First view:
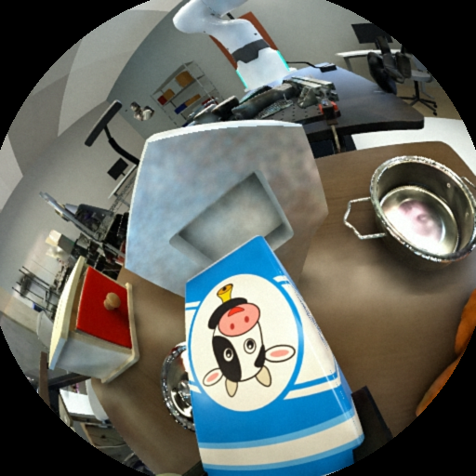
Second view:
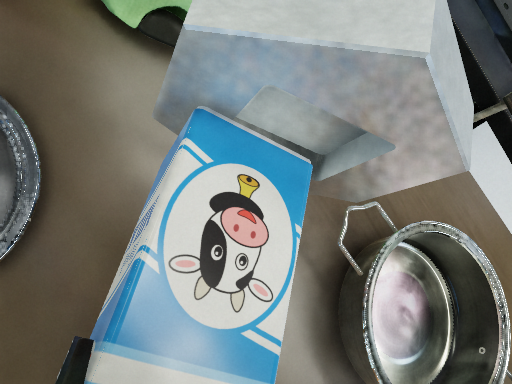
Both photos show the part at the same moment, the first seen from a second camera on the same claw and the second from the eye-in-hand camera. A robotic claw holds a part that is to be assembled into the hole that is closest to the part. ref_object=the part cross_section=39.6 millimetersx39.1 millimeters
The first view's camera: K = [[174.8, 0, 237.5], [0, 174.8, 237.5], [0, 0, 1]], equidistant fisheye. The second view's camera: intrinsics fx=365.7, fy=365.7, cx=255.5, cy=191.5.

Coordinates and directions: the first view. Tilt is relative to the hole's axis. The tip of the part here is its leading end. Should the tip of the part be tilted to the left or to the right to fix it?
The tip should be tilted to the left.

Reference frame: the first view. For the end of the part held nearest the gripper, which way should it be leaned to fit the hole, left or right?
right

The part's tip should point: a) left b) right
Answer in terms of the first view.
a

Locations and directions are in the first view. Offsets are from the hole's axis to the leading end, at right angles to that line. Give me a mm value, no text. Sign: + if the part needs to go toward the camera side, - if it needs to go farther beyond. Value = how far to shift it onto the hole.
22

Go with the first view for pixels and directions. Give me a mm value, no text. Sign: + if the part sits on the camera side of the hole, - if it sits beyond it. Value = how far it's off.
-22

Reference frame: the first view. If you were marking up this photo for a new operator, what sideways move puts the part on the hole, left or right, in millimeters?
Right, 7 mm

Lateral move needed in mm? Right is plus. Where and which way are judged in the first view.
7 mm

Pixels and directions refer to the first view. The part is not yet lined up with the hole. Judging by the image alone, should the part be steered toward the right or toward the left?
Toward the right

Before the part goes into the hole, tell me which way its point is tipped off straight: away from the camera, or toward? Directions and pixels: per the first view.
Away

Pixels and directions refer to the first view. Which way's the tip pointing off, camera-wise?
Away from the camera.
